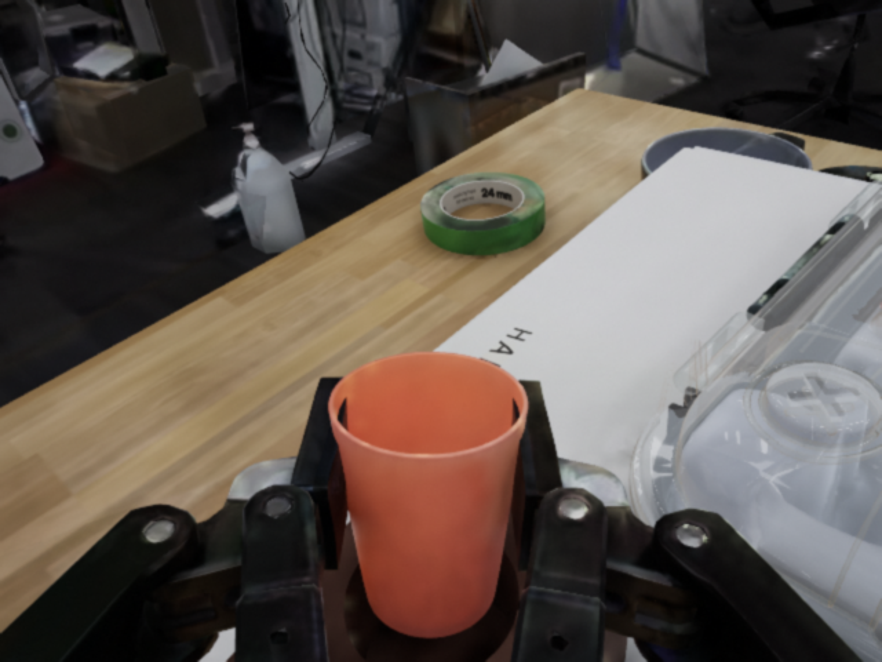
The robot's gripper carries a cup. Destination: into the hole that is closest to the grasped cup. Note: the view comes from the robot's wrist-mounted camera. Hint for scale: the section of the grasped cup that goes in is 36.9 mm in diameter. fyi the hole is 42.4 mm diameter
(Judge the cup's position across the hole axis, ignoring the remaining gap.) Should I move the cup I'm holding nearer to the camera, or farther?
I should move it farther.
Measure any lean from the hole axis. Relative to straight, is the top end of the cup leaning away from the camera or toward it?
It leans 11.0 degrees away from the camera.
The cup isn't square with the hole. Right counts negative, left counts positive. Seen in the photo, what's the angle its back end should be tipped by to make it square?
7.0°
